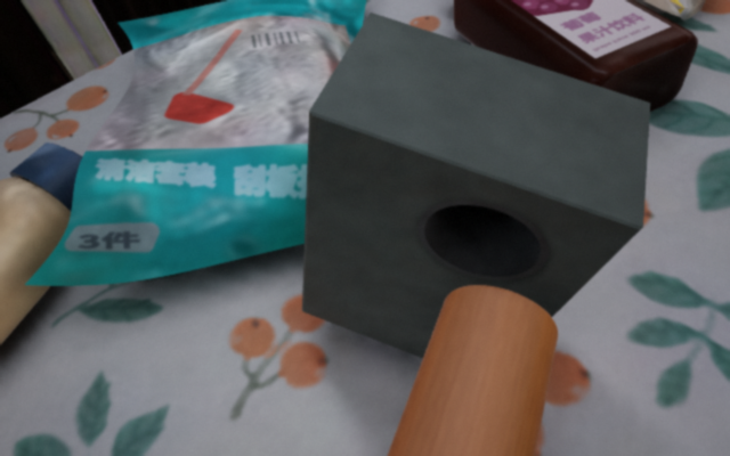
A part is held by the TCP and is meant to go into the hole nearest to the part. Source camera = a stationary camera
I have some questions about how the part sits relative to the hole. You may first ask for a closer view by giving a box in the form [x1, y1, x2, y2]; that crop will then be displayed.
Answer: [320, 56, 720, 456]
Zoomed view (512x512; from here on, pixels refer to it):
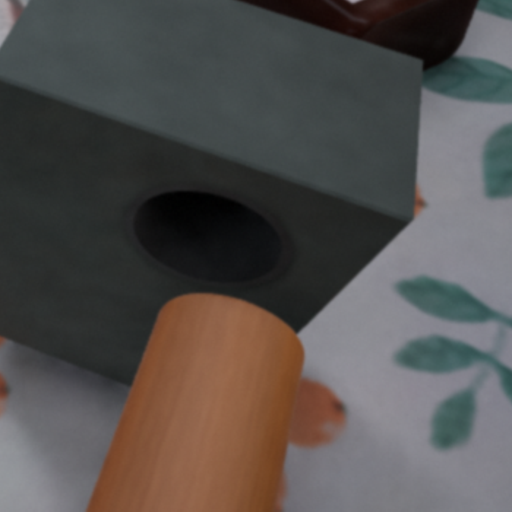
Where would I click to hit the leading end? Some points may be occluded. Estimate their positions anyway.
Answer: (230, 333)
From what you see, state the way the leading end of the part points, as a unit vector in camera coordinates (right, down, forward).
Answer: [0.38, -0.74, 0.55]
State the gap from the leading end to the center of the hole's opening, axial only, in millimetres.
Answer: 15.4 mm
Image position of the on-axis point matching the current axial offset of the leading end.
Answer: (186, 306)
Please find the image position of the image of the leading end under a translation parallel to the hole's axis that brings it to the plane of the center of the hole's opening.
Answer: (245, 266)
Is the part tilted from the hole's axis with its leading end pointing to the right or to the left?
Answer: right
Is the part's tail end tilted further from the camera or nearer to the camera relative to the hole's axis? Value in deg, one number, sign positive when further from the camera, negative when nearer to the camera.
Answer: -0.9
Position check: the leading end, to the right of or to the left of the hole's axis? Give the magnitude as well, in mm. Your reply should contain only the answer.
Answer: right, 8.6 mm
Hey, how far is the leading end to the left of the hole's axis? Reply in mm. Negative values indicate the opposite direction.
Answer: -8.6
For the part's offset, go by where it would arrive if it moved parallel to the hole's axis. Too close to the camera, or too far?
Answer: Too far.
